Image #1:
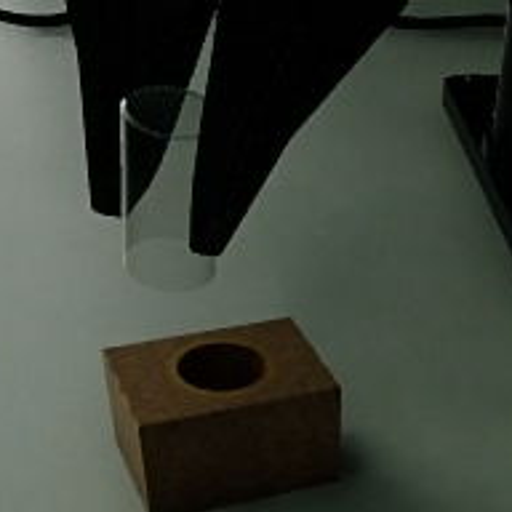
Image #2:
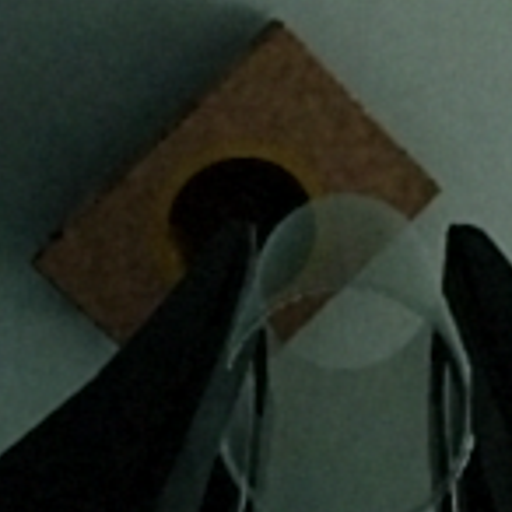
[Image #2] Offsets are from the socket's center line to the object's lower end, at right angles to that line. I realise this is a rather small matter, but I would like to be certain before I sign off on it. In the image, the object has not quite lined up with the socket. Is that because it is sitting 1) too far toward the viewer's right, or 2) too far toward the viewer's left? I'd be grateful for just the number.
1
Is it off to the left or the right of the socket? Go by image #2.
right
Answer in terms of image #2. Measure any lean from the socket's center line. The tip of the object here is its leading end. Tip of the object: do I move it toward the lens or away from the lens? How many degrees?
Toward the lens, 5°
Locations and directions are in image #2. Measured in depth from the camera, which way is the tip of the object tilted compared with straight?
Away from the camera
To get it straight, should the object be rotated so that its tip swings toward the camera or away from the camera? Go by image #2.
Toward the camera
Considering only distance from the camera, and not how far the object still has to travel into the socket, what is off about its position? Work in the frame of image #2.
It is too far from the camera
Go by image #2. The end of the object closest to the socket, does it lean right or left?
It leans right.
